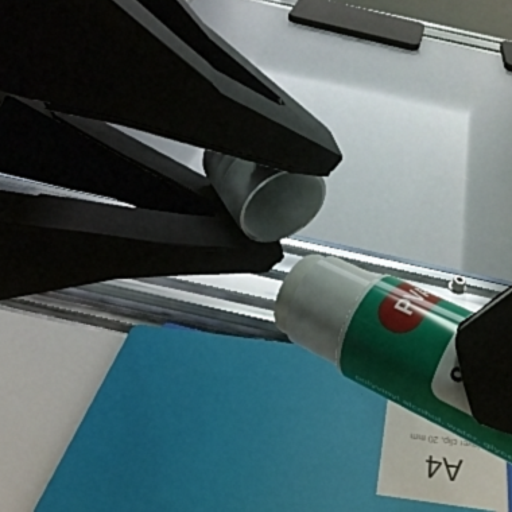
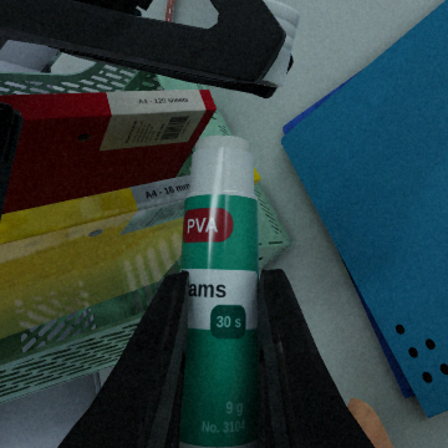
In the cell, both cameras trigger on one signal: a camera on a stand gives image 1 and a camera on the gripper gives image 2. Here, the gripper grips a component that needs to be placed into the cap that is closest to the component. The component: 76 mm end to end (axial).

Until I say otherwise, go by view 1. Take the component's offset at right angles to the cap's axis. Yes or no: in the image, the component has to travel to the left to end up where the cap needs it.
No
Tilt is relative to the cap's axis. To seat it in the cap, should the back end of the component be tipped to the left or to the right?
left
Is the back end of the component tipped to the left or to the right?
right
